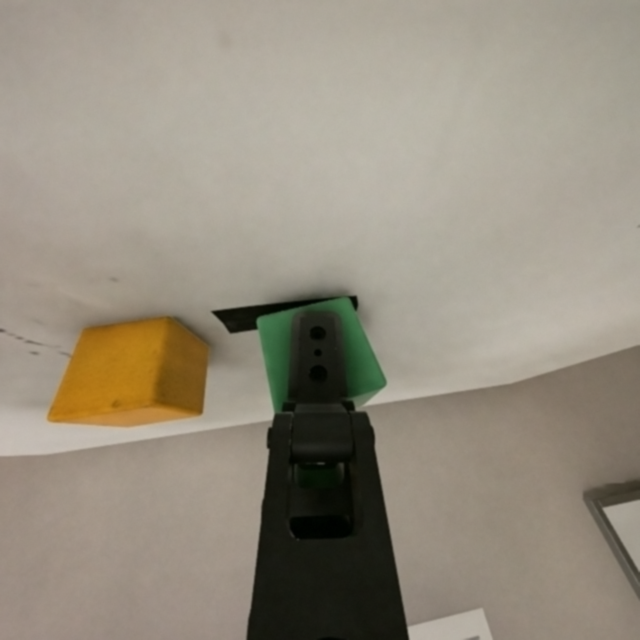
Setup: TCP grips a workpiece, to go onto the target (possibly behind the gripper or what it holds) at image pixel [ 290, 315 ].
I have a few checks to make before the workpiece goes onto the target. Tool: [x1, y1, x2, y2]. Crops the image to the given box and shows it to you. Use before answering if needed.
[190, 150, 520, 480]
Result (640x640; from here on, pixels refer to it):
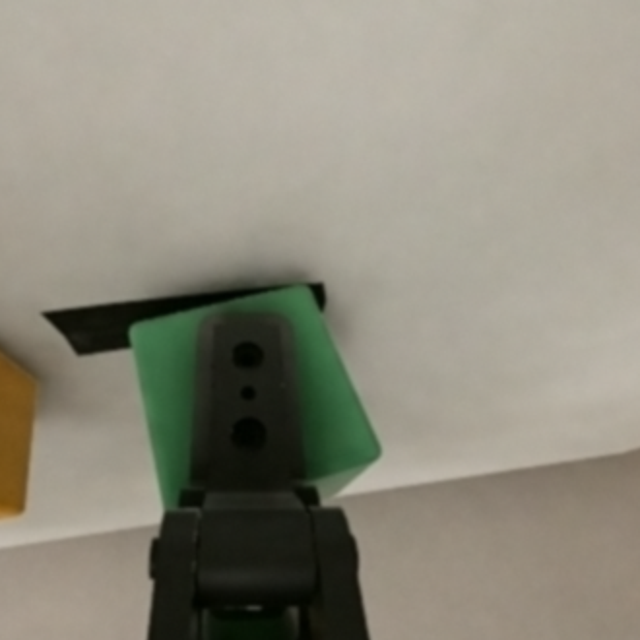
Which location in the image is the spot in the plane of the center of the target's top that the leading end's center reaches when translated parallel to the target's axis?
(218, 308)
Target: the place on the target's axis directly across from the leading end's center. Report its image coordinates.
(198, 355)
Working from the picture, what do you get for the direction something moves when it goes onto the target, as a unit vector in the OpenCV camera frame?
[-0.14, -0.87, 0.48]
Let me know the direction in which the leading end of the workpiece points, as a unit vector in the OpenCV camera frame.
[-0.29, -0.83, 0.47]
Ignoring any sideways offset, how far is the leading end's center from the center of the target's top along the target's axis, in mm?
13 mm
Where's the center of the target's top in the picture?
(195, 320)
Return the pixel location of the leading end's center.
(222, 343)
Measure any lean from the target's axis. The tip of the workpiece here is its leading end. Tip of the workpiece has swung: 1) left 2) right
1
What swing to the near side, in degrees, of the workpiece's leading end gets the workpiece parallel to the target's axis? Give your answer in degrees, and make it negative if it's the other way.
1
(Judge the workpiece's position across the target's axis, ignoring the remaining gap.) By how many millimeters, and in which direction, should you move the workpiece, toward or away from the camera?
6 mm away from the camera
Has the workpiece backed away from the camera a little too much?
No
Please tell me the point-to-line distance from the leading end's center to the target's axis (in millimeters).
10 mm
